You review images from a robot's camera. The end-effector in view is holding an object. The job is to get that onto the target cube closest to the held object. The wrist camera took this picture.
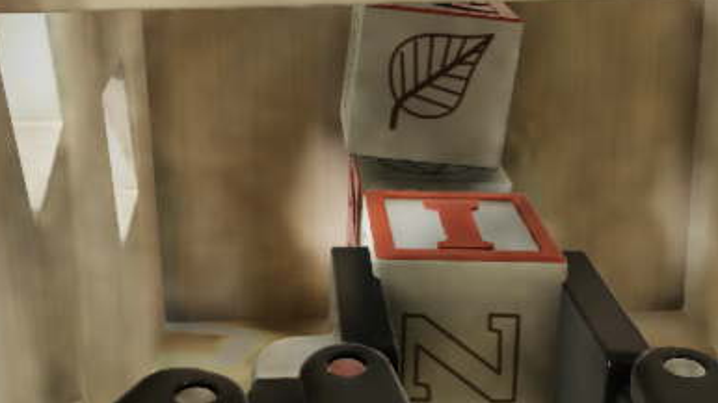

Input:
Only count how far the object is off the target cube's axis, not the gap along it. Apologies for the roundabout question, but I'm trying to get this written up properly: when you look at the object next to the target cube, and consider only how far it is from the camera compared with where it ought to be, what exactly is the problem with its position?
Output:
It's too close to the camera

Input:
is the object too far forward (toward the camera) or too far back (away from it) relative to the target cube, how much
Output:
too far forward, 3.5 mm

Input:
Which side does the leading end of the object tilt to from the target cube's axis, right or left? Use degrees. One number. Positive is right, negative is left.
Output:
0
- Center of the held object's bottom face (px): (439, 269)
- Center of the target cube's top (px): (432, 253)
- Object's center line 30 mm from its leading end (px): (466, 351)
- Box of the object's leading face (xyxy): [356, 187, 526, 346]
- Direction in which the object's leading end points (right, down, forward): [-0.01, -0.25, 0.97]
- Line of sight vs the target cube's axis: 25 deg
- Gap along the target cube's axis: 14.6 mm
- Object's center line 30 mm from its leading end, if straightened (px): (465, 351)
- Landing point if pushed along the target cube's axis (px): (430, 237)
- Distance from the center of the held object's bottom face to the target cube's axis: 3.5 mm
